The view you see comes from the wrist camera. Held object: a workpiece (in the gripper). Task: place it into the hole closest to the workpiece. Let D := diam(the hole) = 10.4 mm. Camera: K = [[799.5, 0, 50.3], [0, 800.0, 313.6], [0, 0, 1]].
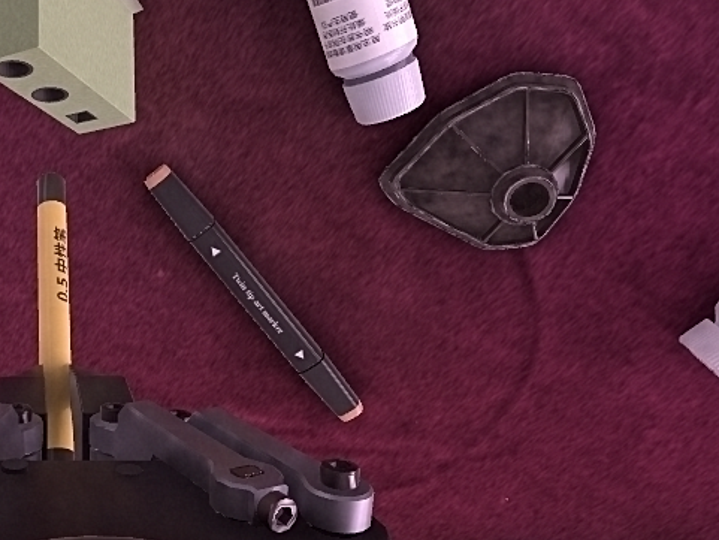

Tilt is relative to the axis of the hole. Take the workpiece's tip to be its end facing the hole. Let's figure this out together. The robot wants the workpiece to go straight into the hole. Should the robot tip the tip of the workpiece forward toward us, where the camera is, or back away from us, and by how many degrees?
Forward toward us, 20 degrees.
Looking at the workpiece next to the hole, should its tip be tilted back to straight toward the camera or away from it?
Its tip should be tilted back toward the camera.
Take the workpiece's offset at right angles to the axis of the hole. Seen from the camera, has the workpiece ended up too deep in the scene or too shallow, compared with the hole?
Too shallow
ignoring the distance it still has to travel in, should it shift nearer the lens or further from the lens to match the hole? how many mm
further from the lens, 5.6 mm
